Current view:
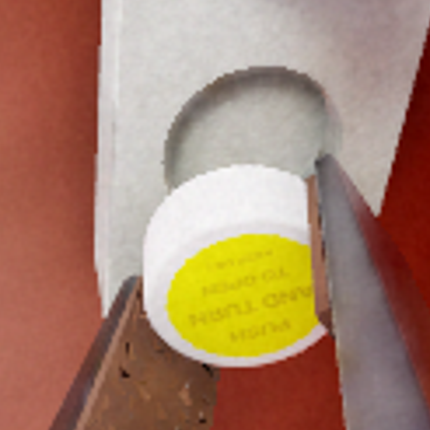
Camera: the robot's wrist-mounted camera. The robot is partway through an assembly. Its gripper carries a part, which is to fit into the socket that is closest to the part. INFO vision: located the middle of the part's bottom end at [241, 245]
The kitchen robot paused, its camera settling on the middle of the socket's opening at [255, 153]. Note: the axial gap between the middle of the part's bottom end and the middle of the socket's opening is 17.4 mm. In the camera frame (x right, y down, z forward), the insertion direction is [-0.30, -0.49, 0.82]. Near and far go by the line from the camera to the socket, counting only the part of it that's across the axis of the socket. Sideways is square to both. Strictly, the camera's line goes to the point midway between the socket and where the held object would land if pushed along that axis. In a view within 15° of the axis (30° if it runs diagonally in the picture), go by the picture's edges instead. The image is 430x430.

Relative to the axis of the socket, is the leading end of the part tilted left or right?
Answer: right

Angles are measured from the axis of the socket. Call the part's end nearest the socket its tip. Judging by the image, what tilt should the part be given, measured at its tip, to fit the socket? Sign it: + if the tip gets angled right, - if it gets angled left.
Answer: -10°

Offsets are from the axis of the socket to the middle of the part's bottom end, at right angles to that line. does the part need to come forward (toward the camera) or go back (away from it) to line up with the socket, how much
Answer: forward, 5.9 mm

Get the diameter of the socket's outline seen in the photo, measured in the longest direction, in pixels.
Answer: 187

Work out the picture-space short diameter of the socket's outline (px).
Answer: 154

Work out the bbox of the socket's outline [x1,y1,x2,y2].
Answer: [162, 66, 341, 229]

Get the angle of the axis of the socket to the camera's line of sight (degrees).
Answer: 35

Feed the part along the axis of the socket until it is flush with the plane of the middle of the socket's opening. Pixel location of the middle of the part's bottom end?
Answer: [219, 197]

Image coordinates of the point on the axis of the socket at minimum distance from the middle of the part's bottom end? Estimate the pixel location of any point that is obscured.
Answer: [281, 197]
